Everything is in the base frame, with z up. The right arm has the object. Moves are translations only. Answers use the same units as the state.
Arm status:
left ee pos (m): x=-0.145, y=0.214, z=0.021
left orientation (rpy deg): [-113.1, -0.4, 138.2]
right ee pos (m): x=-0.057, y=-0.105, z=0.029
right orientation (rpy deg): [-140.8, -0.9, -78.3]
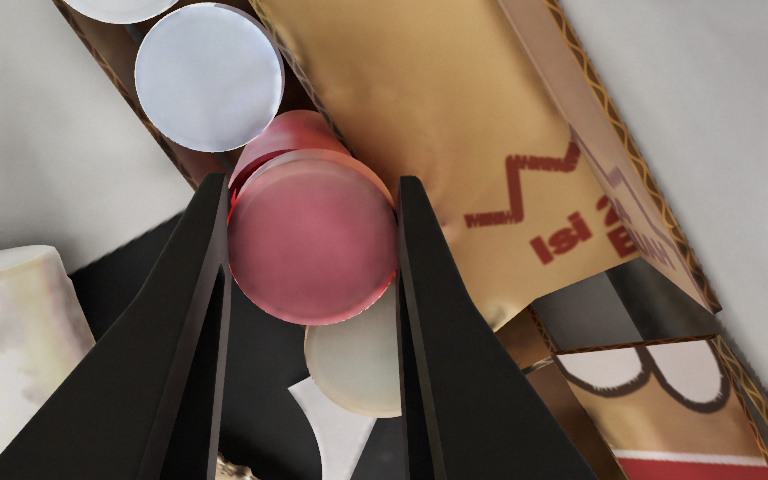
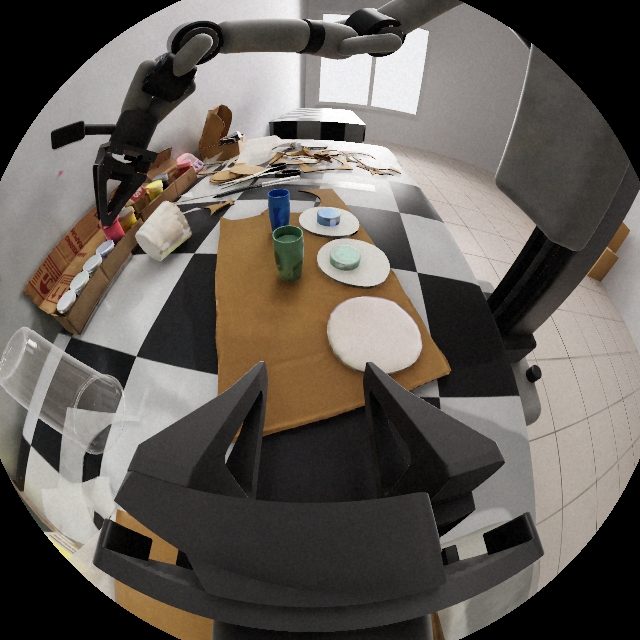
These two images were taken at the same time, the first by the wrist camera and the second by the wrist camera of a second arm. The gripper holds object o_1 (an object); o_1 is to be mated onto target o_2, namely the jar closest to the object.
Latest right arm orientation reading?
[-140.8, -0.9, -78.3]
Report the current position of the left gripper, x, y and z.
x=-0.145, y=0.214, z=0.021
